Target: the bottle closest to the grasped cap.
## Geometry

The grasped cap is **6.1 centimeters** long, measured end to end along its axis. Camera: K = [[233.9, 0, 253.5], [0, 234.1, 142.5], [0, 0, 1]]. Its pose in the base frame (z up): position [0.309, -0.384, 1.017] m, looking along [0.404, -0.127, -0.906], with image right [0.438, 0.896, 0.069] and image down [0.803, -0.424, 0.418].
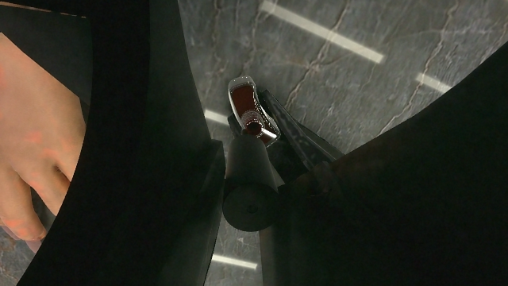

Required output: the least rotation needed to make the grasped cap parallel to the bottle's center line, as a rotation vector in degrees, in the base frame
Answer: [1, 3, 0]
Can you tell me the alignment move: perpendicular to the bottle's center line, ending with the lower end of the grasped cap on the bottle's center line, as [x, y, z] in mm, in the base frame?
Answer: [1.7, 4.3, 0.0]
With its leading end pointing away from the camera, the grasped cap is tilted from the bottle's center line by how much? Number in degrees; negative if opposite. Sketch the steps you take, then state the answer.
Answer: If it were straight, the grasped cap would be seen about 22° from end-on
It's seen about 19° from end-on
Its tail end leans 22 - 19 = 3° closer to the camera, so its leading end points farther from the camera
Answer: 3
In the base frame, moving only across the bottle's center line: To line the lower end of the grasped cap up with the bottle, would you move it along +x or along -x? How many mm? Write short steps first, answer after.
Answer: Move right ≈ 4.7 mm, along [0.33, 0.95, 0.00]
Move farther from the camera ≈ 0.2 mm, along [0.95, -0.33, 0.00]
x: 4.7 × 0.33 + 0.2 × 0.95 = 1.7 mm
Answer: +x, 1.7 mm
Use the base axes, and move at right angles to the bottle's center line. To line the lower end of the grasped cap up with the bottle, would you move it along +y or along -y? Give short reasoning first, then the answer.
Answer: Move right ≈ 4.7 mm, along [0.33, 0.95, 0.00]
Move farther from the camera ≈ 0.2 mm, along [0.95, -0.33, 0.00]
y: 4.7 × 0.95 + 0.2 × -0.33 = 4.4 mm
Answer: +y
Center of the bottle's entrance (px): [253, 129]
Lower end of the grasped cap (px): [244, 131]
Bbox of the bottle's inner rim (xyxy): [246, 122, 261, 135]
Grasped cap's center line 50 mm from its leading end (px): [249, 185]
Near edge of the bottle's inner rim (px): [252, 122]
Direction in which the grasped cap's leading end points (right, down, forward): [-0.06, -0.36, 0.93]
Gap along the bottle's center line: 2.6 mm
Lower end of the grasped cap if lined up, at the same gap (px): [254, 130]
